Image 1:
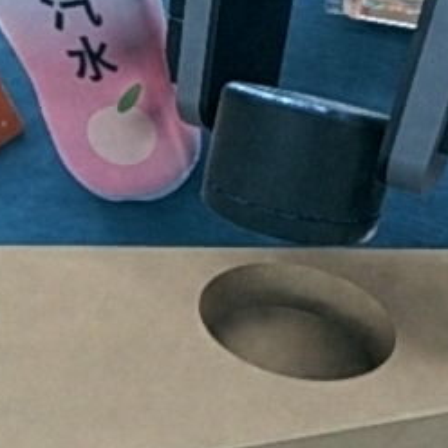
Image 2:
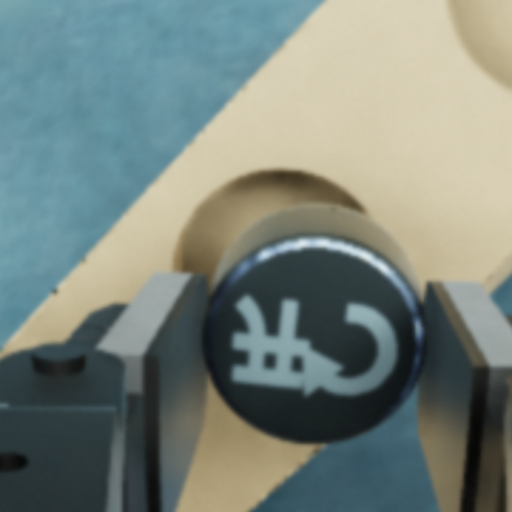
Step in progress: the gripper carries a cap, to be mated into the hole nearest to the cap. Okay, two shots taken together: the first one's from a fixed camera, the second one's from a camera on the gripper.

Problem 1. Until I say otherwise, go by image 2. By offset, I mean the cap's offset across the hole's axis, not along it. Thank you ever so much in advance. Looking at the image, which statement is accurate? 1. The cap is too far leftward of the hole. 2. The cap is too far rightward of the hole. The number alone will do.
2

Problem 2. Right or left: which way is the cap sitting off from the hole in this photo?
right

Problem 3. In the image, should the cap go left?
Yes

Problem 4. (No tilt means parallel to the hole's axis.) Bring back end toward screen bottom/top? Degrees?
Toward screen top, 3°

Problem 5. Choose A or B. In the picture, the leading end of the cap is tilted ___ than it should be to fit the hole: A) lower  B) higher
B
